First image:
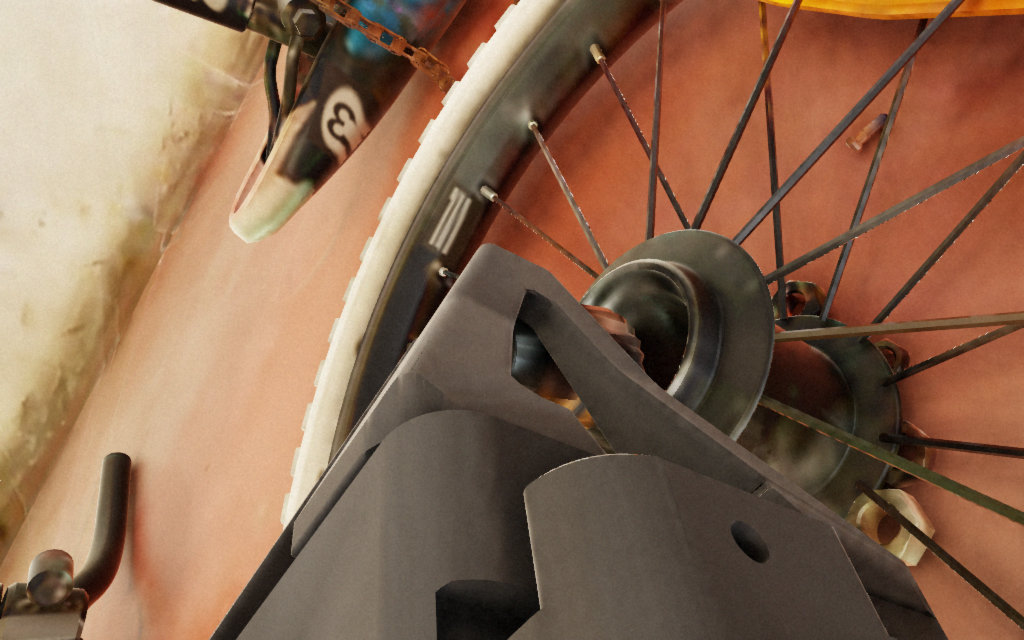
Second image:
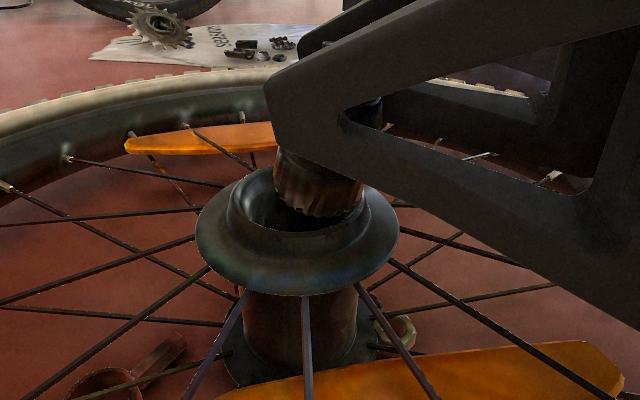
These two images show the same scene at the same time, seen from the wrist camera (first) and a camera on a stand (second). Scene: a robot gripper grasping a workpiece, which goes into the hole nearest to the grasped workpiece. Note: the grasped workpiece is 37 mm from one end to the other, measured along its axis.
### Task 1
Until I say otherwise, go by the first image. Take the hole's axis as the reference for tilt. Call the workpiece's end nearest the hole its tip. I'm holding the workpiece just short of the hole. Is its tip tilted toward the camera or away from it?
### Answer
Away from the camera.

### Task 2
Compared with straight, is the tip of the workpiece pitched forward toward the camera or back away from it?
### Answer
The tip is pitched back away from the camera.

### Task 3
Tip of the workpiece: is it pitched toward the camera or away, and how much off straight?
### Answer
Away, 7°

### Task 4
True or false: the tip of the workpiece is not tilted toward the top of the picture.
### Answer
False

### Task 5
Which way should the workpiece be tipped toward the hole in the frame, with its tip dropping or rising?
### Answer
dropping

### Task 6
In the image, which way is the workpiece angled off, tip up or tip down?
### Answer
Tip up

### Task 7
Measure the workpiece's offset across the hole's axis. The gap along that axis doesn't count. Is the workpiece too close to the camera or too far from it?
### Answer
Too close

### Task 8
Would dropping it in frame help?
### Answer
No
